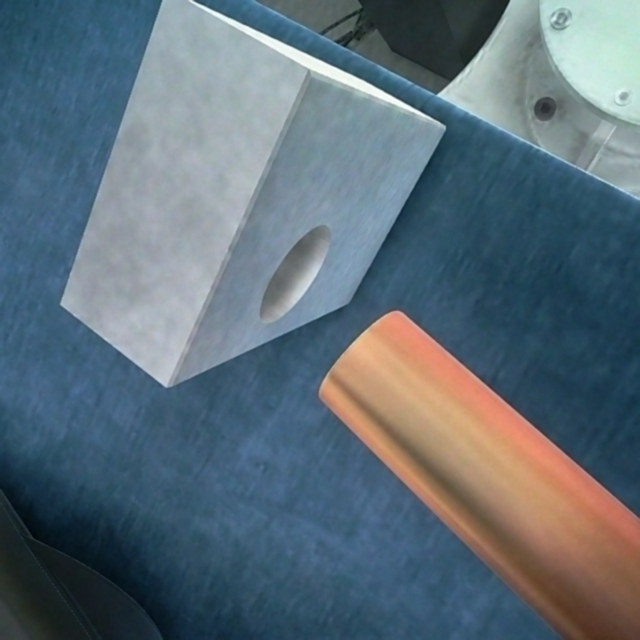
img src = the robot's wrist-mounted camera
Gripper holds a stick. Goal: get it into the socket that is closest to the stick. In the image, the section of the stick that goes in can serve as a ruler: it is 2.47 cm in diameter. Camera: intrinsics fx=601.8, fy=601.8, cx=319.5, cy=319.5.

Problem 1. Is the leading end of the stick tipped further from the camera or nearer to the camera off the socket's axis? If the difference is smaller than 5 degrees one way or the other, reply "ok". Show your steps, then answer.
If it were straight, the stick would be seen about 81° from end-on
It's seen about 79° from end-on
Its tail end leans 81 - 79 = 2° nearer to the camera, so its leading end points further from the camera
=> ok
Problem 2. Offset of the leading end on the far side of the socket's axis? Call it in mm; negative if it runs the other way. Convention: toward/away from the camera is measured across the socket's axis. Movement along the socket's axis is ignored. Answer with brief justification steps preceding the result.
Leading end at [358, 353], socket at [296, 275]
Gap along the axis ≈ 22.2 mm
Pushed straight in, it lands at [274, 295]
Its miss has a component of 6.7 px nearer to the camera
Scale that way ≈ 1.47 px/mm
Offset = 6.7 / 1.47 = 4.6 mm
=> -4.6
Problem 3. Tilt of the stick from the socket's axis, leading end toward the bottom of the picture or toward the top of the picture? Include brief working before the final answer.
Leading end at [358, 353]
50 mm back along its center line: [556, 537]
If it were straight, that would be at [578, 505]
The difference has a component of 38.5 px toward the bottom of the picture
At about 5.43 px/mm, that's 38.5 / 5.43 = 7.1 mm
Its tail end leans asin(7.1 / 50) = 8° that way, so its leading end points toward the top of the picture
=> up
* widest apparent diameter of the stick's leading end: 119 px
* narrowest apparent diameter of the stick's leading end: 23 px
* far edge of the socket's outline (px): [309, 285]
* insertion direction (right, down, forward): [-0.80, -0.55, 0.24]
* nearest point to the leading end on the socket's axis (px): [378, 330]
